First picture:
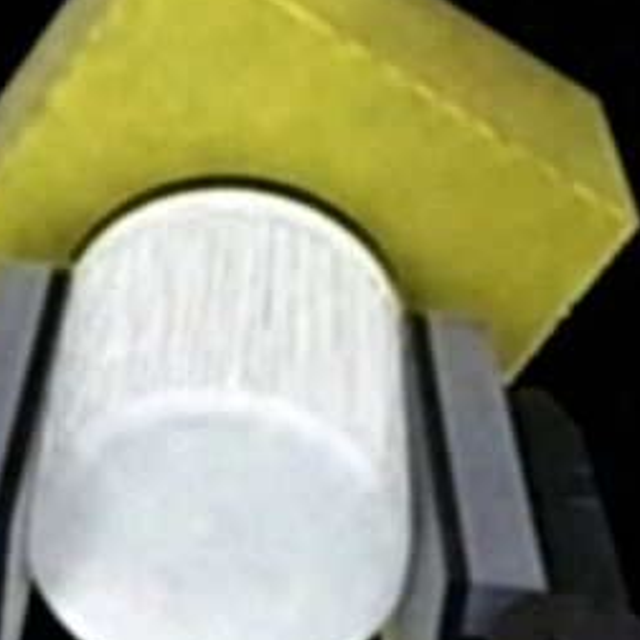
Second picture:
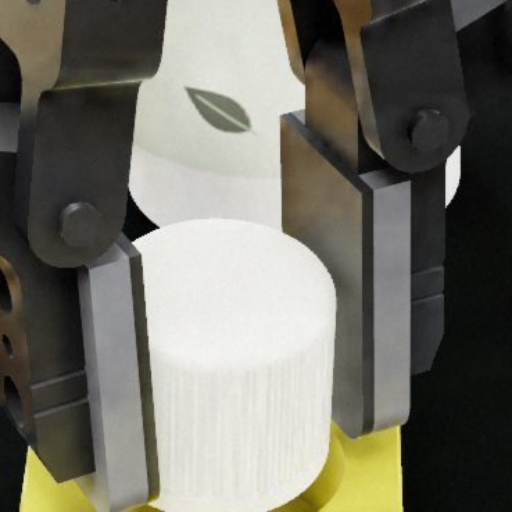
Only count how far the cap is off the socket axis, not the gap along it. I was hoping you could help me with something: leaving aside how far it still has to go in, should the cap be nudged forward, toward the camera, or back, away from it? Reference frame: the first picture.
back

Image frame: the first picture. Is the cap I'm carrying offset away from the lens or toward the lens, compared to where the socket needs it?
It's offset toward the lens.

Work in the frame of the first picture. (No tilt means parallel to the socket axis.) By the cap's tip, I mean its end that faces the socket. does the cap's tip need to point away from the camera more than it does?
yes

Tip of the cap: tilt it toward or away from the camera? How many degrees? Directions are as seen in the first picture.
Away, 6°

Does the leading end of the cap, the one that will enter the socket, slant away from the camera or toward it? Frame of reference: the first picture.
toward
